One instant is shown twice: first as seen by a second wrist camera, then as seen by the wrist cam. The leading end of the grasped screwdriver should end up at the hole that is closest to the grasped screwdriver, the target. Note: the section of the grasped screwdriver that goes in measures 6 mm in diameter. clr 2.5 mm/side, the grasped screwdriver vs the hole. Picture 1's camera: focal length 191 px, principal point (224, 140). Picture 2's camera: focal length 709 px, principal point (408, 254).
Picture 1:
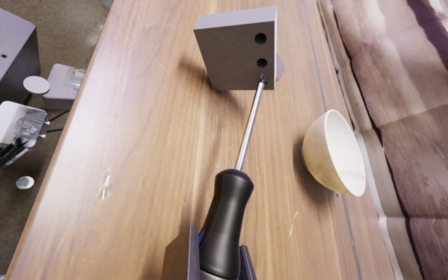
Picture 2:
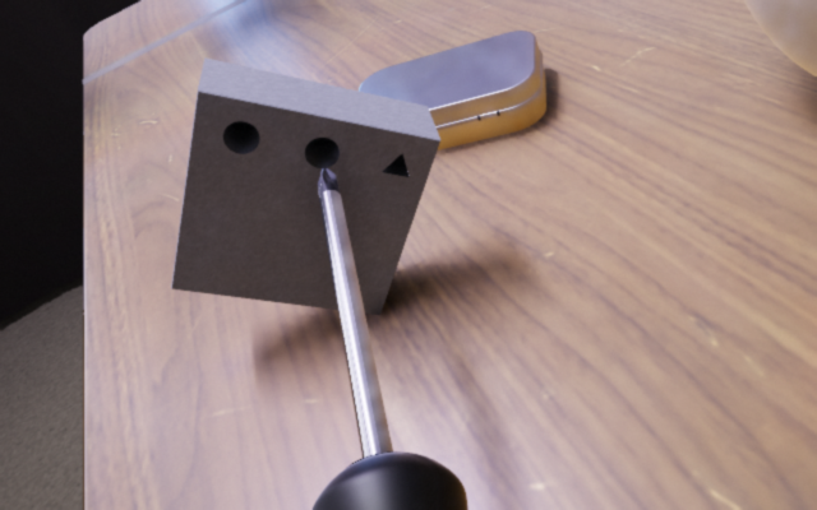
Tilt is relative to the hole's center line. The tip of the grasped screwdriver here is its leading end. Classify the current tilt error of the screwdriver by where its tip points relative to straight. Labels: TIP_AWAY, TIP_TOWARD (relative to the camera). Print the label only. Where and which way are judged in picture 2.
TIP_TOWARD

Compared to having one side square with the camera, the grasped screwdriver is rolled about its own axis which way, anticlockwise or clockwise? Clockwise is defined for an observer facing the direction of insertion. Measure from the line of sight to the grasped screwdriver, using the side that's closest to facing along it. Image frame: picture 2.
Clockwise

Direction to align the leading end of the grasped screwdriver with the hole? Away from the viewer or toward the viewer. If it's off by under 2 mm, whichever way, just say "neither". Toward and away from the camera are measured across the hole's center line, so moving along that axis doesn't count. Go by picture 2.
Away

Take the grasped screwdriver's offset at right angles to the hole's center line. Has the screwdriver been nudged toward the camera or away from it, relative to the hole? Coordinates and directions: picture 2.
Toward it

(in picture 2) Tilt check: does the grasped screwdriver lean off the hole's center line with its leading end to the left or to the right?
Left

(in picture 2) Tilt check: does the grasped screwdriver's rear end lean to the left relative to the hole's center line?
No
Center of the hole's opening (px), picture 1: (261, 63)
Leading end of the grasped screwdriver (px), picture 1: (263, 74)
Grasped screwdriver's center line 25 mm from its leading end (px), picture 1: (258, 93)
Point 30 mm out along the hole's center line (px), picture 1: (258, 83)
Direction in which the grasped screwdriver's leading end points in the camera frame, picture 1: [0.28, -0.86, 0.43]
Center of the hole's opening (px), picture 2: (322, 153)
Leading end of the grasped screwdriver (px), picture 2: (325, 169)
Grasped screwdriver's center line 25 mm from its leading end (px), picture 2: (334, 223)
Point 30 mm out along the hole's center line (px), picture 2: (327, 203)
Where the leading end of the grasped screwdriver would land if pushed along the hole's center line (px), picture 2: (321, 141)
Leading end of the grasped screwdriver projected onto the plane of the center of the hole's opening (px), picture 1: (265, 62)
